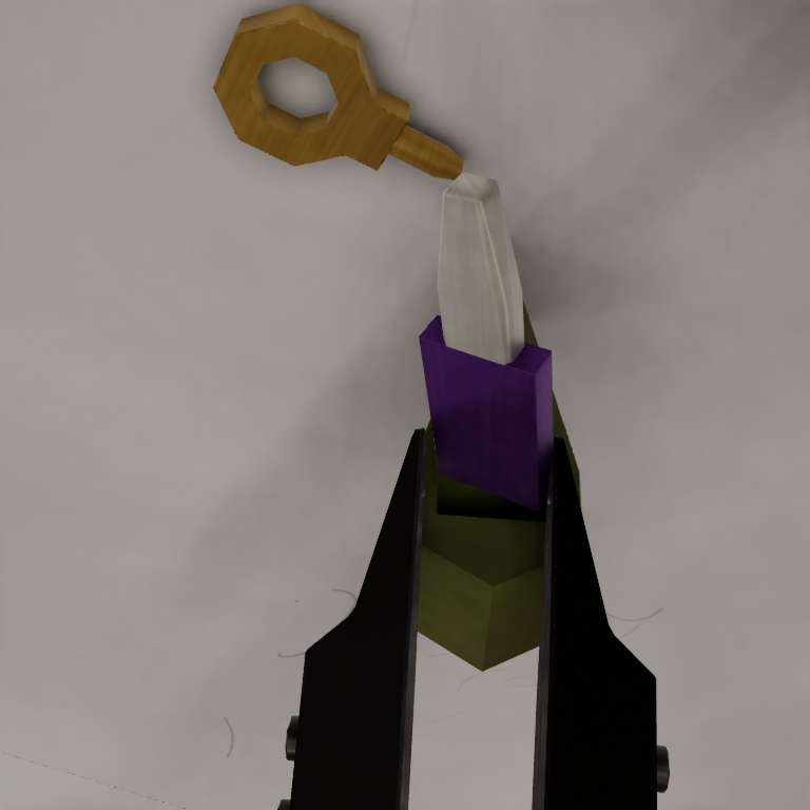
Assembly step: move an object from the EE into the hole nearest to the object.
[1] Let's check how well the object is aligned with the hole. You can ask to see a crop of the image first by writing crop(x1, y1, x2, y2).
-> crop(260, 140, 760, 640)
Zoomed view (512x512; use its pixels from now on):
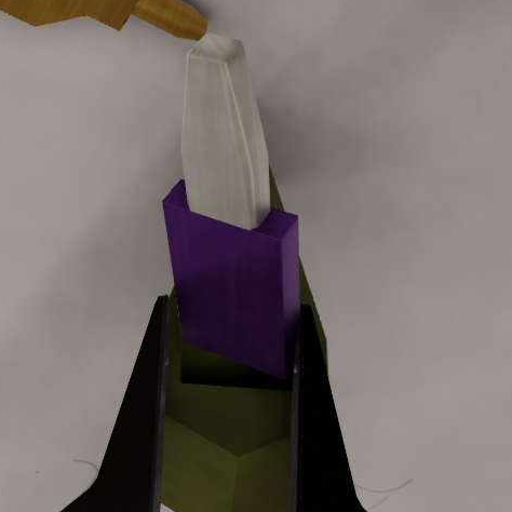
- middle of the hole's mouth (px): [240, 370]
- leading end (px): [240, 348]
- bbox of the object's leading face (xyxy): [181, 317, 301, 381]
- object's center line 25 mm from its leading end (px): [230, 224]
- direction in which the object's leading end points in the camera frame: [0.12, 0.69, 0.72]
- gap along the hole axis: 5.6 mm
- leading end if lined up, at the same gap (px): [243, 347]
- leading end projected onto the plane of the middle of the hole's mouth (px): [237, 371]
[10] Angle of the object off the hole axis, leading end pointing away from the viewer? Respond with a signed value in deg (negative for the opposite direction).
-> -0.6
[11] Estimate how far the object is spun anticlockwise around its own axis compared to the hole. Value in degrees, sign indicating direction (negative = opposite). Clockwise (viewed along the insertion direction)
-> -26.8
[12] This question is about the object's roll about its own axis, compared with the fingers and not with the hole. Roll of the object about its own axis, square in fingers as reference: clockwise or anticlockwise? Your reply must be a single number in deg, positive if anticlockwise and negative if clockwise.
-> -26.0
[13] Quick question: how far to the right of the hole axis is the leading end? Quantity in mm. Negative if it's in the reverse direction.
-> -0.4
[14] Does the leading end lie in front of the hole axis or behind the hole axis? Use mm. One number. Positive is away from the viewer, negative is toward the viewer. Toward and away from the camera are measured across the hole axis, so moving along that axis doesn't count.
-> -0.2
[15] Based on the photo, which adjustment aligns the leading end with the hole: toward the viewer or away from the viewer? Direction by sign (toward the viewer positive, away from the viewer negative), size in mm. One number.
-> -0.2
